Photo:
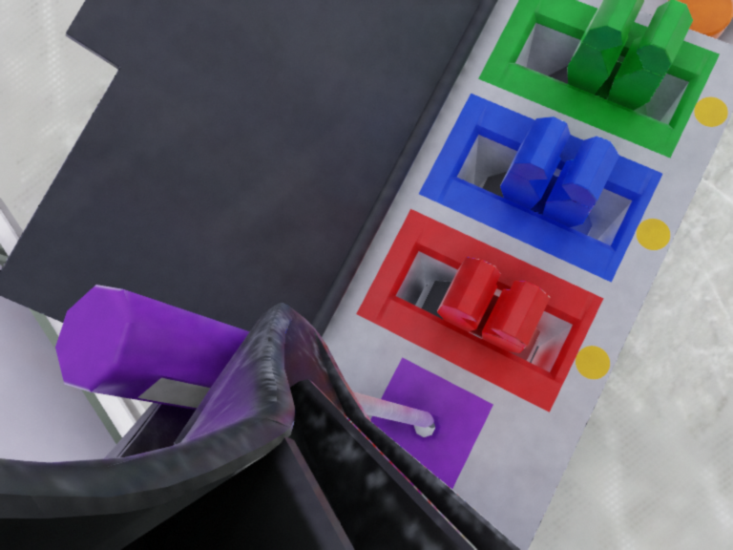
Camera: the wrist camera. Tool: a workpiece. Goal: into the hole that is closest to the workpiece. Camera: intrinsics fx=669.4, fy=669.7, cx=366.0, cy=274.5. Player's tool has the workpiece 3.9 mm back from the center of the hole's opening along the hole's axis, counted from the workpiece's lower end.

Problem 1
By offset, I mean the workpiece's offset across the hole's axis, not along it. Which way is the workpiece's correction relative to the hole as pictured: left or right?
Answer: Left

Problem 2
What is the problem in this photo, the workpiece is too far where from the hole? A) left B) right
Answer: B

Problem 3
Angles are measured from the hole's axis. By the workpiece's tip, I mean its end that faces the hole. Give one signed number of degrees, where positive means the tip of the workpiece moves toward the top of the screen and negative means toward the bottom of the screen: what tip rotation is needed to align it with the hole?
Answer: 7.2

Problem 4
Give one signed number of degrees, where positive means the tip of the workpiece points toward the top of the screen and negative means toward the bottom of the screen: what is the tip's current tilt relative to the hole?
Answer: -7.2

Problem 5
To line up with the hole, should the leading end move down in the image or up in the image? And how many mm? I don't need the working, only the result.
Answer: Down, 2.0 mm

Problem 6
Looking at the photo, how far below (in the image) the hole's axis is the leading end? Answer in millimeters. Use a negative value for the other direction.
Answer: -2.0

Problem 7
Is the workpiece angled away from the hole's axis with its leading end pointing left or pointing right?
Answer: Right

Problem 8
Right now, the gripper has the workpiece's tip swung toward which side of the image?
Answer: Right

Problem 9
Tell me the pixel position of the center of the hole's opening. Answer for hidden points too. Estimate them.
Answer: (424, 426)

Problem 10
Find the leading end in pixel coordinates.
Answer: (430, 420)

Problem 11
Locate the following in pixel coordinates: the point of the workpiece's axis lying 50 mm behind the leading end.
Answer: (352, 401)

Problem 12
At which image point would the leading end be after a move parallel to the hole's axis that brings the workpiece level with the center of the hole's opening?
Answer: (430, 420)

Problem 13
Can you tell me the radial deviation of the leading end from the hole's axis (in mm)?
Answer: 2.9 mm
